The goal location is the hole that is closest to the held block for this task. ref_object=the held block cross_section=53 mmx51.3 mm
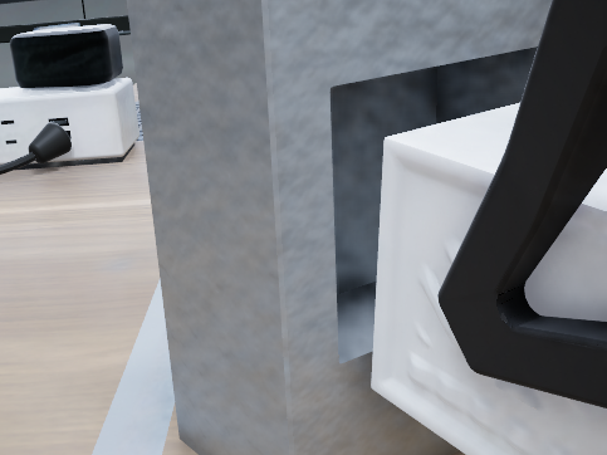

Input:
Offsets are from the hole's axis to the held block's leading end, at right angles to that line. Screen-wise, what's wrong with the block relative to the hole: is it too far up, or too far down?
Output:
It's too far down on the screen.
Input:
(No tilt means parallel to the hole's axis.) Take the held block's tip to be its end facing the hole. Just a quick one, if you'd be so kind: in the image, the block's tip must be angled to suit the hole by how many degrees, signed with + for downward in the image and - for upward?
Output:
+6°
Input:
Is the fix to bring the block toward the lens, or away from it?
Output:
Toward the lens, 1.8 mm.
